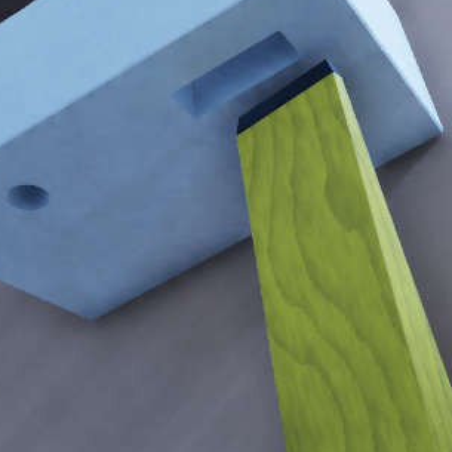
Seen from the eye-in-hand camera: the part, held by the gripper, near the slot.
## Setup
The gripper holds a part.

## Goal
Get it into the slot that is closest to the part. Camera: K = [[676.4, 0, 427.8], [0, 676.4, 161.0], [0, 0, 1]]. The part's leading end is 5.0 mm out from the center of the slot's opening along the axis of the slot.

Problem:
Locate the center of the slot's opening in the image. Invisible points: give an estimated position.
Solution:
(235, 76)
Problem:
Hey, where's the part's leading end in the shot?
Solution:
(283, 89)
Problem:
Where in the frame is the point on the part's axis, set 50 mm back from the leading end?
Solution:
(341, 313)
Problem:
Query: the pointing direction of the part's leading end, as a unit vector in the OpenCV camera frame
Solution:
[-0.30, -0.82, 0.48]
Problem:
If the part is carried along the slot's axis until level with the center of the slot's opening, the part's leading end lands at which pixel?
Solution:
(280, 73)
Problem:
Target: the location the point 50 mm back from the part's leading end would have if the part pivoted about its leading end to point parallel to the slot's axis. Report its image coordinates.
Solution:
(321, 291)
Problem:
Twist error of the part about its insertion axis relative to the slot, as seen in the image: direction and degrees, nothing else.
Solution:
counterclockwise 8°
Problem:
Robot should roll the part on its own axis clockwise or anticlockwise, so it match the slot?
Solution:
clockwise
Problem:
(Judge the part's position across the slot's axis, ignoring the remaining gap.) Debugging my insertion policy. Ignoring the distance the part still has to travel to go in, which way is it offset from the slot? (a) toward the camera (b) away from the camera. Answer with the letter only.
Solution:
b
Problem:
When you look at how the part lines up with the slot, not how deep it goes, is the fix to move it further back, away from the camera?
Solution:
No
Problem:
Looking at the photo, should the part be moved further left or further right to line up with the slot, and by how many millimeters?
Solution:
Further left, 9.1 mm
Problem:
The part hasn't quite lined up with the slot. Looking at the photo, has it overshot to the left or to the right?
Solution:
It has overshot to the right.
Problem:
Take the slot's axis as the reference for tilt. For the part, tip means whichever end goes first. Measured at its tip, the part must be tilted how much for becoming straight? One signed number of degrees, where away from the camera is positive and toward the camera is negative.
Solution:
+11°
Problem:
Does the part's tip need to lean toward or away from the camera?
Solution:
It needs to lean away from the camera.
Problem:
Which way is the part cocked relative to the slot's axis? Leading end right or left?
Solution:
Left
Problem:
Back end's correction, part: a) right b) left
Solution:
b
